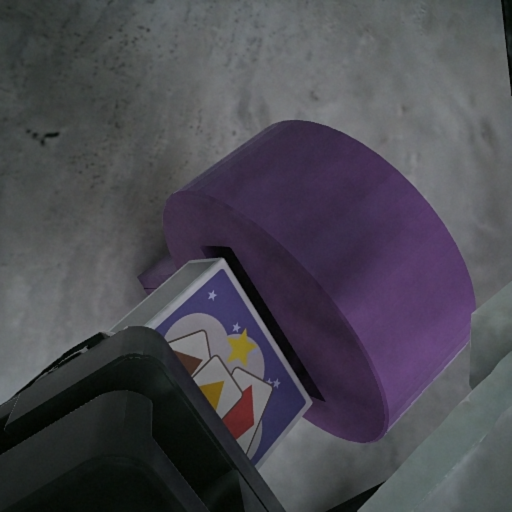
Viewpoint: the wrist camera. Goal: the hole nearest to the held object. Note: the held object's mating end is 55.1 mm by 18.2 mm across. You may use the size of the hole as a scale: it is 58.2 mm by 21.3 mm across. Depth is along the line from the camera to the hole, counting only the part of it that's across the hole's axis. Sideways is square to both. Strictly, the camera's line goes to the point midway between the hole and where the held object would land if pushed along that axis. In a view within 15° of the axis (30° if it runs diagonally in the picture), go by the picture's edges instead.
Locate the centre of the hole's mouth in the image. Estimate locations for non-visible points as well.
(262, 323)

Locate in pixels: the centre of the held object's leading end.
(253, 331)

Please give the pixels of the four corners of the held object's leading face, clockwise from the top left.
(190, 258), (224, 255), (315, 402), (277, 394)

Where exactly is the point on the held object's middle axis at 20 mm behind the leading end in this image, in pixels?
(209, 376)

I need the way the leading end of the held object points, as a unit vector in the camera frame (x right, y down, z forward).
[0.63, -0.58, 0.52]

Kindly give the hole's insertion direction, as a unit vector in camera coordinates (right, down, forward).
[0.72, -0.58, 0.39]

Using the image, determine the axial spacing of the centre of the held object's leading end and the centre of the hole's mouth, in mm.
4 mm

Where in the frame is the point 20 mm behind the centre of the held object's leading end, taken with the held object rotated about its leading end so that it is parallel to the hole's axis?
(204, 374)

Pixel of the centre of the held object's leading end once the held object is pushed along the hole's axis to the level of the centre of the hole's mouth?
(262, 323)

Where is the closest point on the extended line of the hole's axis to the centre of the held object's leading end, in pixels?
(253, 331)

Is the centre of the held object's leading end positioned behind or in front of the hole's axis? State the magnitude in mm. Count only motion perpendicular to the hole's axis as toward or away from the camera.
0 mm

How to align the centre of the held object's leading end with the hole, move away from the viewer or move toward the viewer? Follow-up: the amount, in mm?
0 mm

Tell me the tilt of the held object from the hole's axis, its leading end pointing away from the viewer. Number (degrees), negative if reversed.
+8

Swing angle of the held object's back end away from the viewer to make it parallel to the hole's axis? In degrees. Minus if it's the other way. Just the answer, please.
+8

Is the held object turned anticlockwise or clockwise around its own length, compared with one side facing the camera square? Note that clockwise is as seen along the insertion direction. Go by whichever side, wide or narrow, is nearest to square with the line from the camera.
clockwise

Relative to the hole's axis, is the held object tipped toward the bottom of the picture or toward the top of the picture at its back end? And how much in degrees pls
down, 4 deg

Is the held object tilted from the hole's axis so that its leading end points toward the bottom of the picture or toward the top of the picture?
up
